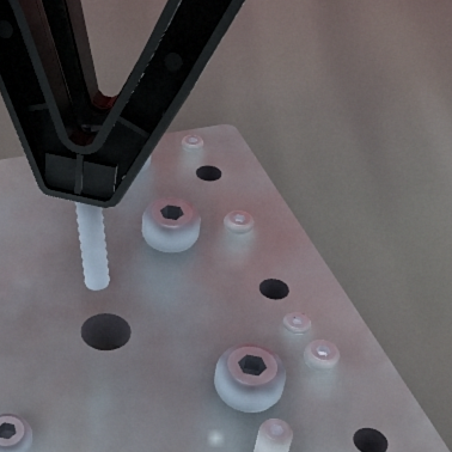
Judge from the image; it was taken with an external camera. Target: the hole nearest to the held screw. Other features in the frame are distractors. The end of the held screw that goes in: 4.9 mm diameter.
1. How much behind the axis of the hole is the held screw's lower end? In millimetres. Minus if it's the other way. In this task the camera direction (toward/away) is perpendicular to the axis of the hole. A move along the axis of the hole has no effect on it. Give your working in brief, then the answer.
Lower end at [97, 283], hole at [105, 331]
Gap along the axis ≈ 8.5 mm
Pushed straight in, it lands at [97, 314]
Its miss has a component of 17.5 px away from the viewer
Scale that way ≈ 3.67 px/mm
Offset = 17.5 / 3.67 = 4.8 mm
Answer: 4.8
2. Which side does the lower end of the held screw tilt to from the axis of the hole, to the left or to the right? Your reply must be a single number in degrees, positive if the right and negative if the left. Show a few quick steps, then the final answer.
Lower end at [97, 283]
10 mm back along its center line: [92, 239]
If it were straight, that would be at [97, 245]
The difference has a component of 5.5 px to the left
At about 5.37 px/mm, that's 5.5 / 5.37 = 1.0 mm
Its back end leans asin(1.0 / 10) = 6° that way, so its lower end points to the right
Answer: 6
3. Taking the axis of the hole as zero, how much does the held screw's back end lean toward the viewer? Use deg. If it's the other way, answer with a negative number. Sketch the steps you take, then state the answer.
If it were straight, the held screw would be seen about 46° from end-on
It's seen about 57° from end-on
Its back end leans 57 - 46 = 11° away from the viewer, so its lower end points toward the viewer
Answer: -11
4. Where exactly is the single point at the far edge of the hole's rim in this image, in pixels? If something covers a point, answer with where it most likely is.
[106, 313]
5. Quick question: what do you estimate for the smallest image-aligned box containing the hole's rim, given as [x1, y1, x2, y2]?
[80, 313, 131, 350]
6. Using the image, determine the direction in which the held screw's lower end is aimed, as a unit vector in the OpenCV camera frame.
[0.10, 0.82, 0.57]
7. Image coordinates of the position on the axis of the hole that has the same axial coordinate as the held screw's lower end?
[106, 301]
